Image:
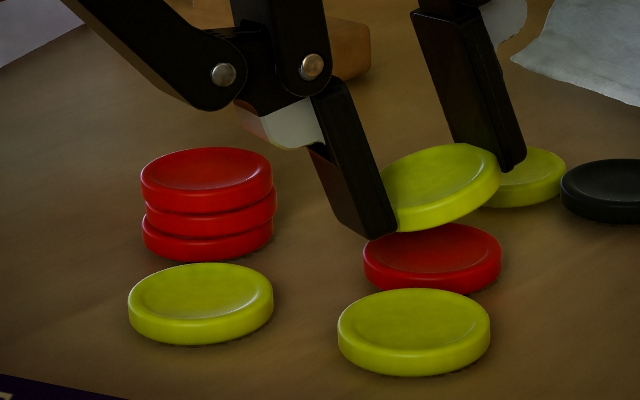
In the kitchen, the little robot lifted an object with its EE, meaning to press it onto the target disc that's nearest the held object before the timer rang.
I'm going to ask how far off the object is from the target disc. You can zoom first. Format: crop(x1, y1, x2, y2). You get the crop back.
crop(290, 50, 580, 340)
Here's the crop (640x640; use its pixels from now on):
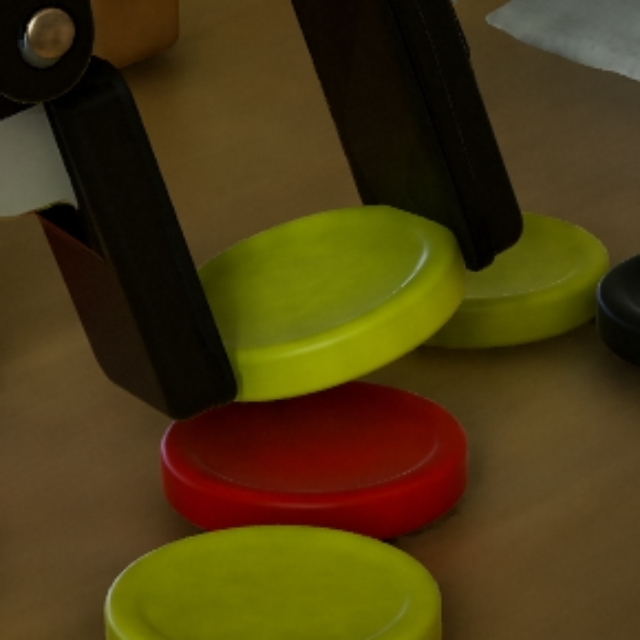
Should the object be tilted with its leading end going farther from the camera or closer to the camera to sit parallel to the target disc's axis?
Closer
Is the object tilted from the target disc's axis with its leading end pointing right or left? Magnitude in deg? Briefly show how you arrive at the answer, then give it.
Leading end at (320, 325)
10 mm back along its center line: (290, 239)
If it were straight, that would be at (317, 233)
The difference has a component of 27.2 px left
At about 9.91 px/mm, that's 27.2 / 9.91 = 2.7 mm
Its upper end leans asin(2.7 / 10) = 16° that way, so its leading end points right
Answer: Right, 16°
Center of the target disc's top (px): (313, 435)
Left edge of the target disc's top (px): (159, 439)
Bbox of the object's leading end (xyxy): [172, 248, 470, 406]
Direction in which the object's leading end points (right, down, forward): [0.32, 0.86, 0.39]
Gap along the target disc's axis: 12.2 mm
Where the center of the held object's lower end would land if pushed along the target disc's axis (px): (322, 434)
